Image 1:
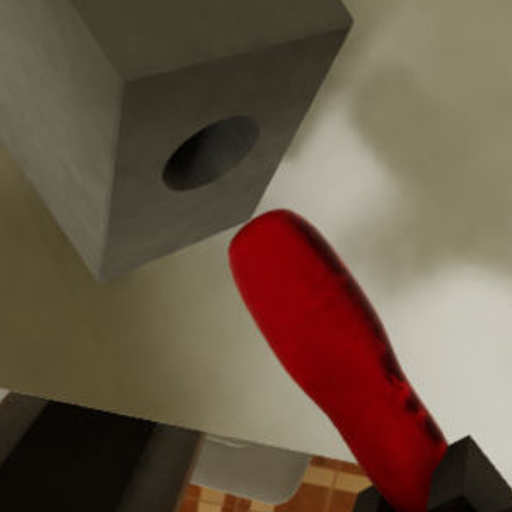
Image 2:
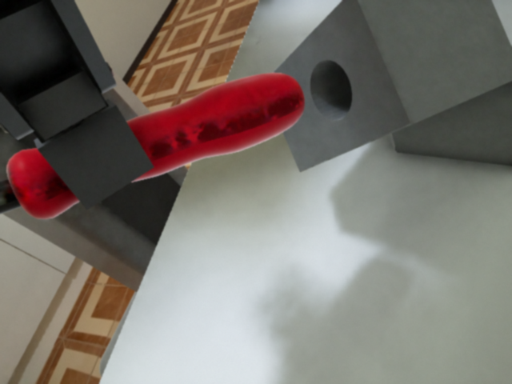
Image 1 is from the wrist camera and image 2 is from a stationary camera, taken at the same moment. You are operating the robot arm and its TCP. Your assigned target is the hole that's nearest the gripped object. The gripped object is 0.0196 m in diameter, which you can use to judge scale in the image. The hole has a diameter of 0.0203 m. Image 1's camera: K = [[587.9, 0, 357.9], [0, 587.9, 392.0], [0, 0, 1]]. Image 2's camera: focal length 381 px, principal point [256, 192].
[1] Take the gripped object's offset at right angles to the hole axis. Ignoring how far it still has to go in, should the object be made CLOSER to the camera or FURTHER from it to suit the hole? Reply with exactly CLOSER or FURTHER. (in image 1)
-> FURTHER
